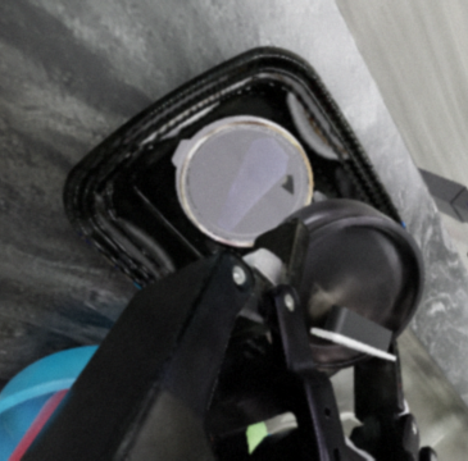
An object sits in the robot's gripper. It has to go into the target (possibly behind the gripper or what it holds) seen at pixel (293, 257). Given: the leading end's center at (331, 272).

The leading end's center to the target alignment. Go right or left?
left

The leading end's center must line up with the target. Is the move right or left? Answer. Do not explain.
left

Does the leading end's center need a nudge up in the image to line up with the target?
no

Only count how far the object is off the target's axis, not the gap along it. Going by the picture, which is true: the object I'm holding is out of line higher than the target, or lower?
higher

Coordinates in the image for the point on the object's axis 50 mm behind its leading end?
(378, 332)

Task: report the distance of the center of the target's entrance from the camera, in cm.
23.6 cm

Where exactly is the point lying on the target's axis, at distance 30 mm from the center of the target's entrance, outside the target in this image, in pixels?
(307, 279)

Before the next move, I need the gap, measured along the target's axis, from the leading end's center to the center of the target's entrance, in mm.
60.8 mm

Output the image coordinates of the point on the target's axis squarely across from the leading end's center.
(325, 308)

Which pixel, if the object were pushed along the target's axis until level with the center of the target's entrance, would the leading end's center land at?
(296, 228)
